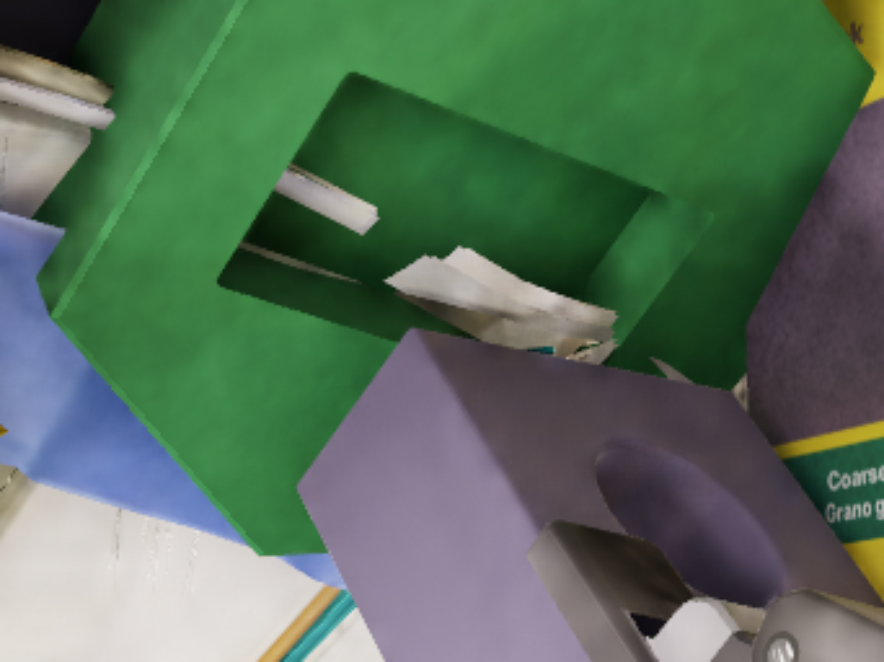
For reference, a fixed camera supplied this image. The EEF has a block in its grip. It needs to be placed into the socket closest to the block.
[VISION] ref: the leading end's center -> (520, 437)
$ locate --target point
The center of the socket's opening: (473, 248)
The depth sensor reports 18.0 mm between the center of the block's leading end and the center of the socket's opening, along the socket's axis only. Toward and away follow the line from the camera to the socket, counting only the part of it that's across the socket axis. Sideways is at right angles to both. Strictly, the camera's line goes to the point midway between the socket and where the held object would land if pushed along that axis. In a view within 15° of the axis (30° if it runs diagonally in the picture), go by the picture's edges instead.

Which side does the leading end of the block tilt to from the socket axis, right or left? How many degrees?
0 deg

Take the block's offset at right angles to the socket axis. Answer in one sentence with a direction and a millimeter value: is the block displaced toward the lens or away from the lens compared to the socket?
It is displaced 26 mm away from the lens.

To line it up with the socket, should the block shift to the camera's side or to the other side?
the camera's side

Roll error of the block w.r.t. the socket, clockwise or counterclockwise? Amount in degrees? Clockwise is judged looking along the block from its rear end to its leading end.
counterclockwise, 2 deg

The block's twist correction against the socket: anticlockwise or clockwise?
The twist correction is clockwise.

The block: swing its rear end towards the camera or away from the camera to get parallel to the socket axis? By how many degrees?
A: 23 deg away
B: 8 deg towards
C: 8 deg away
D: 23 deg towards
B

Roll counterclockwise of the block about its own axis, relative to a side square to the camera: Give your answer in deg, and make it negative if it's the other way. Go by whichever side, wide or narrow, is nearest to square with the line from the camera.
33
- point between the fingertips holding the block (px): (517, 644)
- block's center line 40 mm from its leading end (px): (631, 616)
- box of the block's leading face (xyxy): [293, 323, 732, 533]
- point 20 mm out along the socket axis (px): (519, 319)
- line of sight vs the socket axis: 42 deg
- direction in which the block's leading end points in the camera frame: [-0.36, -0.68, 0.64]
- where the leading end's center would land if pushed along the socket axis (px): (481, 372)
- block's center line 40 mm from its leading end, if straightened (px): (619, 600)
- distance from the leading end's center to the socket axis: 28 mm
